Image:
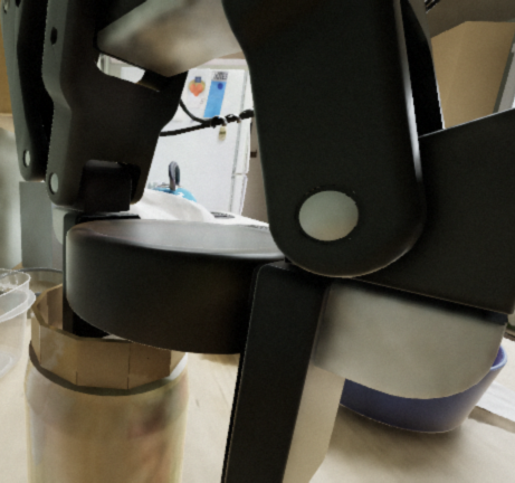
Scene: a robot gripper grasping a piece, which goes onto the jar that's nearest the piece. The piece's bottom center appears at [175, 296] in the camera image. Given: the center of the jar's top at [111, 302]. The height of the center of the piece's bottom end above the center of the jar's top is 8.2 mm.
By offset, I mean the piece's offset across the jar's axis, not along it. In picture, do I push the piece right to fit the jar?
No
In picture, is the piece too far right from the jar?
Yes
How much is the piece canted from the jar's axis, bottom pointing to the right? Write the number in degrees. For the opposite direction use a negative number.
1
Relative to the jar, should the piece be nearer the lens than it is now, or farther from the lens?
Farther
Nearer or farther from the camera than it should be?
nearer
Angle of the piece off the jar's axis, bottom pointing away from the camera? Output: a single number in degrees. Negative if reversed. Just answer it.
0
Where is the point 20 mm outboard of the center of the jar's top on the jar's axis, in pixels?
[113, 230]
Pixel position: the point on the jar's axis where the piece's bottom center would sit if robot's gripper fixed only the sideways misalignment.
[112, 273]
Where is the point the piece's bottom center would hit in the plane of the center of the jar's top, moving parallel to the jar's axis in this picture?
[173, 330]
